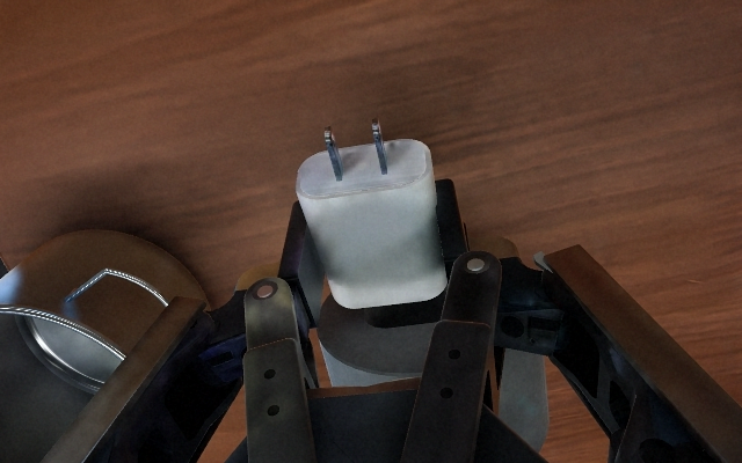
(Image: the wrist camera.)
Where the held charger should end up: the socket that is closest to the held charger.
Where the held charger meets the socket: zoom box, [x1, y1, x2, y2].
[130, 0, 530, 400]
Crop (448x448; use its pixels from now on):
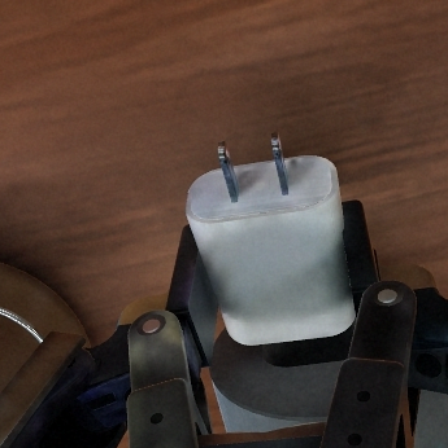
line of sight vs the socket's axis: 57°

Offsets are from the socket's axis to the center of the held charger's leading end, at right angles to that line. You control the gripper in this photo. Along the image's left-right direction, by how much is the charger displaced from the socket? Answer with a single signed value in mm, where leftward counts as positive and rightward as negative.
+10.0 mm

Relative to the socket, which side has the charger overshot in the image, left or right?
Left

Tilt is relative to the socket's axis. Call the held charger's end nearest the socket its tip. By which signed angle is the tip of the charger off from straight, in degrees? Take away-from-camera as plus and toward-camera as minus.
+17°

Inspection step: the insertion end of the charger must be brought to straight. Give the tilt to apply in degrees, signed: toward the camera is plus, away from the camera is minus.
17°
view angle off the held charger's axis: 43°
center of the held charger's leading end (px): [291, 311]
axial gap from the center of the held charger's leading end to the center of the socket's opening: 11.6 mm
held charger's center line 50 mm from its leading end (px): [258, 178]
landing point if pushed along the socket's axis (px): [297, 343]
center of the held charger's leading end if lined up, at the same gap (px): [323, 304]
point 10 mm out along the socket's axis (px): [324, 308]
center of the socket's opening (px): [329, 336]
